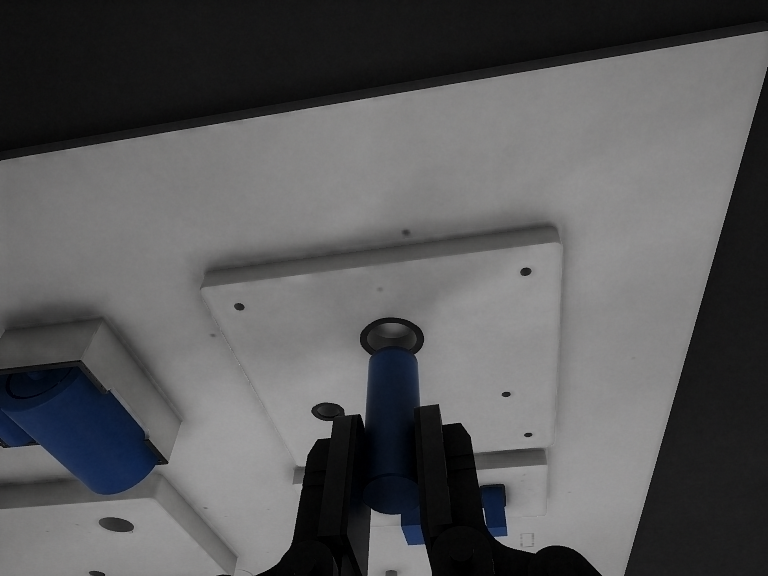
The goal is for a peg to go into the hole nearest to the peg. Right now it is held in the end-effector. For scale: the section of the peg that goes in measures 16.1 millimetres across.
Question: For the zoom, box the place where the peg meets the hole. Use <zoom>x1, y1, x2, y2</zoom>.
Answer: <zoom>250, 290, 530, 570</zoom>
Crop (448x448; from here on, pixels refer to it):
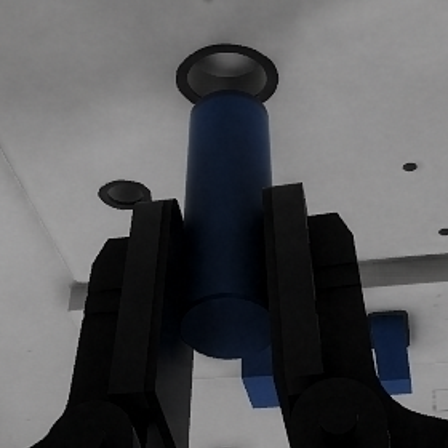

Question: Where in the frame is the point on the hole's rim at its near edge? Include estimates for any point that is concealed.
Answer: x=227, y=52

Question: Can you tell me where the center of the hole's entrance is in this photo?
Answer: x=226, y=79

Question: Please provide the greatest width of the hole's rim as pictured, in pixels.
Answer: 79 px

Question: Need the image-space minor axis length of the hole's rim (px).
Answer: 53 px

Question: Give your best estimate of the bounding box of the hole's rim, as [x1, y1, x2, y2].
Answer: [187, 52, 266, 105]

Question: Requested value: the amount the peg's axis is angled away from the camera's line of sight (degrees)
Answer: 40 degrees

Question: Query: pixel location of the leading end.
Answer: x=229, y=118

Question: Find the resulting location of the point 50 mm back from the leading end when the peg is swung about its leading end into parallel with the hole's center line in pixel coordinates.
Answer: x=228, y=361

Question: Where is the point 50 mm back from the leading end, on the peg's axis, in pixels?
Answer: x=227, y=328

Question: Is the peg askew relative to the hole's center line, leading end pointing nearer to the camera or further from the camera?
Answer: further

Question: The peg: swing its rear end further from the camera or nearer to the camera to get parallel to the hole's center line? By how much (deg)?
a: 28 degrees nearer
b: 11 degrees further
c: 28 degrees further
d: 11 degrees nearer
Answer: b

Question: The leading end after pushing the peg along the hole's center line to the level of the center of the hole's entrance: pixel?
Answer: x=229, y=78
